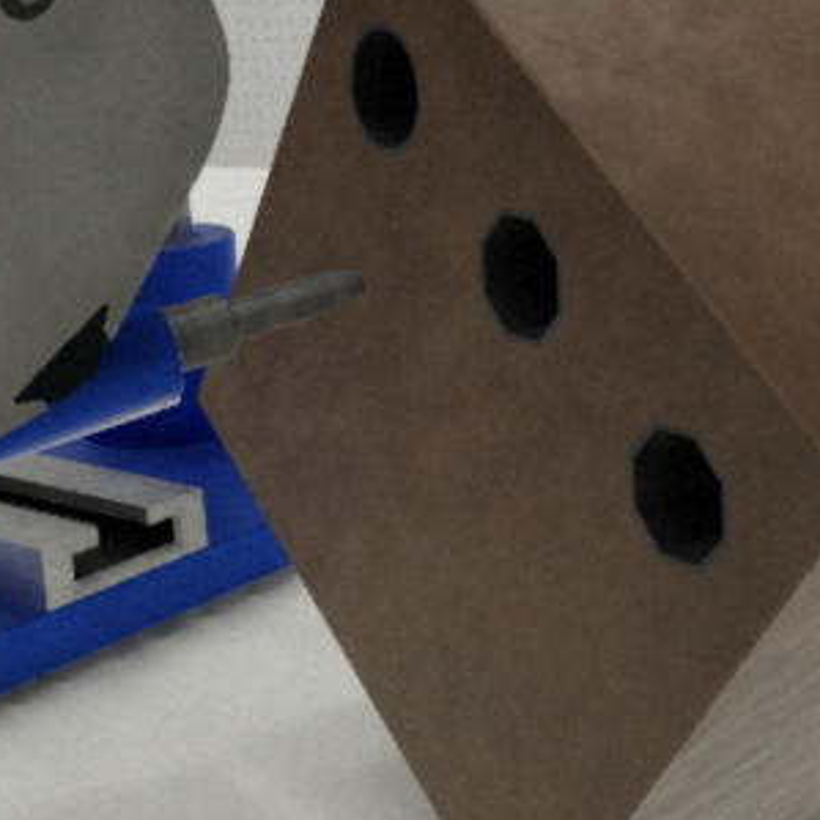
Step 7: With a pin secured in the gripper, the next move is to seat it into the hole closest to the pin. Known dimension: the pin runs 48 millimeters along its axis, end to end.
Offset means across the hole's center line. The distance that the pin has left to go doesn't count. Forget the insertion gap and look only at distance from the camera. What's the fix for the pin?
Move it toward the camera.
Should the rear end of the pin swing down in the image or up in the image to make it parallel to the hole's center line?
Up
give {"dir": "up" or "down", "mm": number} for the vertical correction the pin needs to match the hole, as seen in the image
{"dir": "down", "mm": 3.0}
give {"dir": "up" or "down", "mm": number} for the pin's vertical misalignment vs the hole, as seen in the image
{"dir": "up", "mm": 3.0}
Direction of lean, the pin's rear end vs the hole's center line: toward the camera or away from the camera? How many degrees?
Away, 8 degrees
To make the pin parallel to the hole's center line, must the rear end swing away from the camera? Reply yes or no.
No
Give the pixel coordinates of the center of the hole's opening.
(519, 278)
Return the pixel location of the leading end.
(358, 280)
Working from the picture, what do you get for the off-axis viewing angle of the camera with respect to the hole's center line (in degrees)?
55 degrees
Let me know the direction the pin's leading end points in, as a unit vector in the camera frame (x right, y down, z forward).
[0.87, -0.31, 0.40]
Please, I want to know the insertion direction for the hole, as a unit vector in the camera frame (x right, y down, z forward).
[0.83, -0.19, 0.52]
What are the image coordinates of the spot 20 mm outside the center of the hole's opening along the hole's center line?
(354, 312)
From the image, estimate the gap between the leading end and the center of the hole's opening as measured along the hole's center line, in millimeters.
14.3 mm
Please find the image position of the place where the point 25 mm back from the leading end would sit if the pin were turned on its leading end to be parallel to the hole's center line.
(136, 323)
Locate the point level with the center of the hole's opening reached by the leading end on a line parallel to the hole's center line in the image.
(473, 258)
